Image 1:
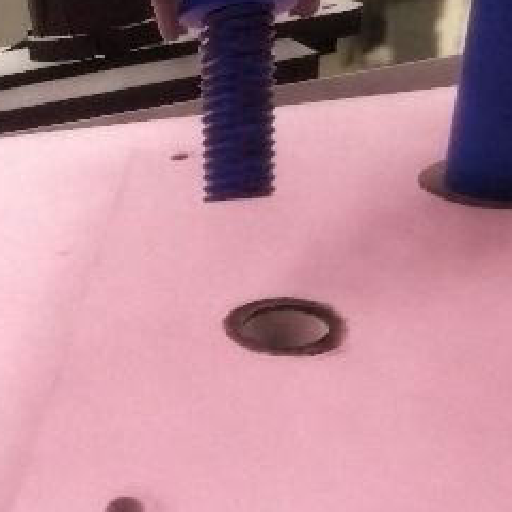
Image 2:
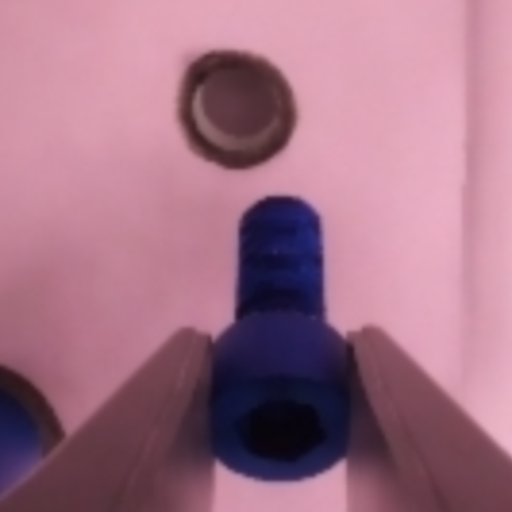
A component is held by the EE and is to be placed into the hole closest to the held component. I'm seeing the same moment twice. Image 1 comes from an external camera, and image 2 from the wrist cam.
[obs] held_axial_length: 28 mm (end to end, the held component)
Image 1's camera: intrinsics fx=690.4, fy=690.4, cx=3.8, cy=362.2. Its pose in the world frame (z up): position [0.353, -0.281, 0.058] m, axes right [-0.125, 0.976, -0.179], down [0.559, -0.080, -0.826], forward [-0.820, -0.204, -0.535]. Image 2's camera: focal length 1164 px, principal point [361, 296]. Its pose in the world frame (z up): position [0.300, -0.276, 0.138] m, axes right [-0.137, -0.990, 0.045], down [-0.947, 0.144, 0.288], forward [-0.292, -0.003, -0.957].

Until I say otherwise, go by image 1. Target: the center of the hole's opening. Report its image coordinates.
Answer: [285, 325]
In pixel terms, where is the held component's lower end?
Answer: [238, 199]
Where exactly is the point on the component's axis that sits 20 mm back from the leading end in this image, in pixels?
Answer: [236, 14]
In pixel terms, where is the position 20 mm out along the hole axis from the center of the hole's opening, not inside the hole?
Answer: [293, 145]
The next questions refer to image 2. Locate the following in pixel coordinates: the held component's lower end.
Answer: [280, 226]
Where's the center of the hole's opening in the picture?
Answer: [235, 110]
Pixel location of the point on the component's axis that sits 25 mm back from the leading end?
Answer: [280, 405]
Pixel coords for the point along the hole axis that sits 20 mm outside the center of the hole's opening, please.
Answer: [221, 140]
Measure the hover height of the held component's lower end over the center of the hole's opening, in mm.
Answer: 11.0 mm
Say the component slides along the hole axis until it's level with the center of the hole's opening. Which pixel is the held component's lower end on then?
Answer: [282, 202]
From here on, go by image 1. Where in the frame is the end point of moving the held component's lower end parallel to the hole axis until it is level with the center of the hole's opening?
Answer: [238, 283]
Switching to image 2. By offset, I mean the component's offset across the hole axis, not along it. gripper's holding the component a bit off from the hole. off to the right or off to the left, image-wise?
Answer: to the right
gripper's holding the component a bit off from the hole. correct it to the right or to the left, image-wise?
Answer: to the left
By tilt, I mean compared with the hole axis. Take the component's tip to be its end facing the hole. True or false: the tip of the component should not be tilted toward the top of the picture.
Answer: True
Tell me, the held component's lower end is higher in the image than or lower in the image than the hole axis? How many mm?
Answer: Lower, 10.0 mm
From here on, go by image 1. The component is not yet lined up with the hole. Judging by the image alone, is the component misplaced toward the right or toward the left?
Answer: Toward the left
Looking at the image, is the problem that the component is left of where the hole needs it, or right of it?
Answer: It's left of it.
